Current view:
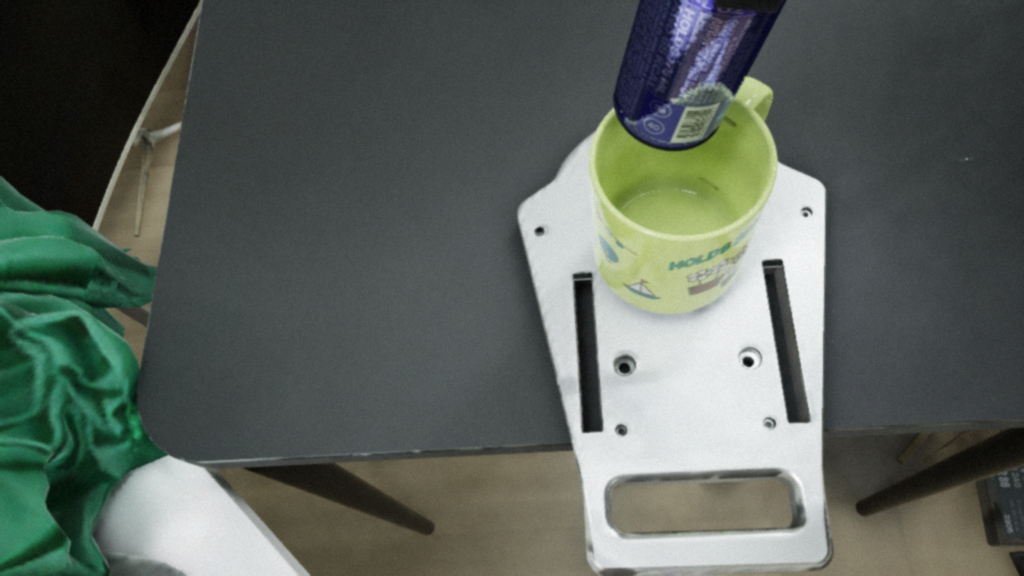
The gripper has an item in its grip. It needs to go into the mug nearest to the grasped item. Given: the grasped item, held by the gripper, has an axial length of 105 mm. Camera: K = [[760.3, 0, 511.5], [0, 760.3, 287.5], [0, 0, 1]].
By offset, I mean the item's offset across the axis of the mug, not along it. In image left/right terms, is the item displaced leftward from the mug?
Yes
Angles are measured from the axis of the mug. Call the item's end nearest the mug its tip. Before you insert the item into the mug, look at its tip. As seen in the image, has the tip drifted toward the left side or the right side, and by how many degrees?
The left side, 9.7 degrees
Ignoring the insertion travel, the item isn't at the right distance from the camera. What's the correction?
Bring it closer to the camera.
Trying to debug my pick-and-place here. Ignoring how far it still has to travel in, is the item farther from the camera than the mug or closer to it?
Farther
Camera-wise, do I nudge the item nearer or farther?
nearer
